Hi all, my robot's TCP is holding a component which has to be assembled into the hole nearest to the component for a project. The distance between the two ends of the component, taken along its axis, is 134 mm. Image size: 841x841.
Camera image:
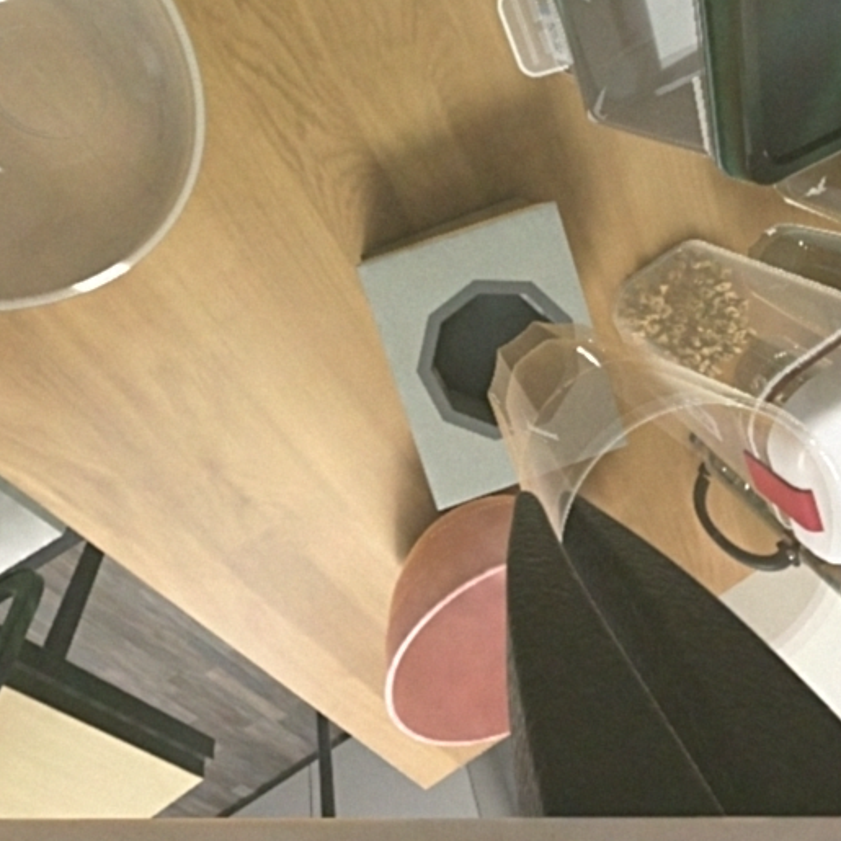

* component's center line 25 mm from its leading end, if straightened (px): [567, 397]

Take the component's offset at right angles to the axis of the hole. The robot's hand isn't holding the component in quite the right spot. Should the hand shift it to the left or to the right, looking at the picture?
It should shift it to the left.

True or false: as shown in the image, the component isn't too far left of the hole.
True
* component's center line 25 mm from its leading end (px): [567, 398]

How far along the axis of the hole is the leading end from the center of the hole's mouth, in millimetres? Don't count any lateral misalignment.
Hard to tell from this far: probably 0 to 25 mm. A closer look would settle it.
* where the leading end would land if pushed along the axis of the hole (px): [547, 377]
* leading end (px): [551, 381]
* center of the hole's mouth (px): [499, 358]

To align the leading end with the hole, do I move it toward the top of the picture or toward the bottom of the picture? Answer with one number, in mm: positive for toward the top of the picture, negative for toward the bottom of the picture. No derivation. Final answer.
11

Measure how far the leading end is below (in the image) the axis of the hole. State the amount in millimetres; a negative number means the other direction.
11
